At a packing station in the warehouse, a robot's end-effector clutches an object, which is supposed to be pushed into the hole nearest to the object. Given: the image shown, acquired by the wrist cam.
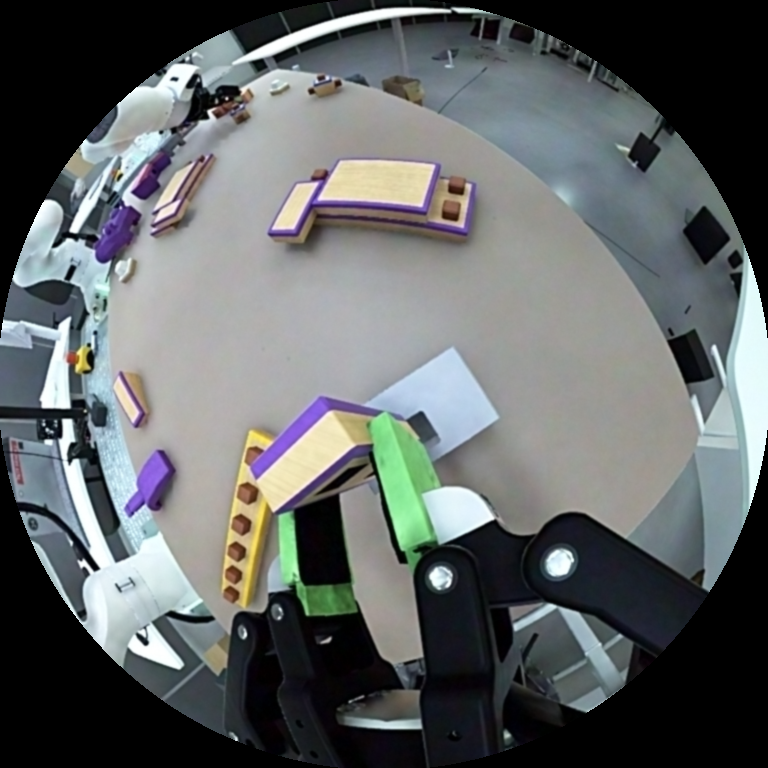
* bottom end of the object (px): (384, 448)
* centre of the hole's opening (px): (402, 443)
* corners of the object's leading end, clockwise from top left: (350, 455), (400, 413), (422, 440), (369, 482)
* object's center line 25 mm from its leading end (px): (361, 452)
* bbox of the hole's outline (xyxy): [364, 409, 442, 476]
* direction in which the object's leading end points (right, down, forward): [0.34, 0.17, 0.92]

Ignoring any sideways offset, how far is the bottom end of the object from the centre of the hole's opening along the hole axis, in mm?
Unclear when looking along the axis: about 6 to 21 mm. A look from the side would help.
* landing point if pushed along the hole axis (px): (388, 445)
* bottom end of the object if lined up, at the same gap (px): (399, 447)

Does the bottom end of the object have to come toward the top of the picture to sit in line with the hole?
yes

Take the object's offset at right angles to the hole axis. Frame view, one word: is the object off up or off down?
down

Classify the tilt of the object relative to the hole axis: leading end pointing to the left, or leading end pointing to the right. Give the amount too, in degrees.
right, 11.0 degrees

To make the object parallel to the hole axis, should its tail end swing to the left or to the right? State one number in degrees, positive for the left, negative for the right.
-11.0

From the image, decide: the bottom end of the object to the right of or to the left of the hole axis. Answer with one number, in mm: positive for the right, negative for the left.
-7

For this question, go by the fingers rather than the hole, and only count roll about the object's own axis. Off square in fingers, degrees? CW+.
-9.0°

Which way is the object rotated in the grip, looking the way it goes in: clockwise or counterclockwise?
counterclockwise

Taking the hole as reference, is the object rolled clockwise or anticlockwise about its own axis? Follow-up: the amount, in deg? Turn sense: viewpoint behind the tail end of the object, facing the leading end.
anticlockwise, 7.8 degrees

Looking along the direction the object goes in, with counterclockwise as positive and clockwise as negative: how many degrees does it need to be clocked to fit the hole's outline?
-7.8°

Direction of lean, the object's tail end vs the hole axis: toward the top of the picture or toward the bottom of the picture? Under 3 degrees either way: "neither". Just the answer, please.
up
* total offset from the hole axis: 7 mm
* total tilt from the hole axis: 12.1 degrees
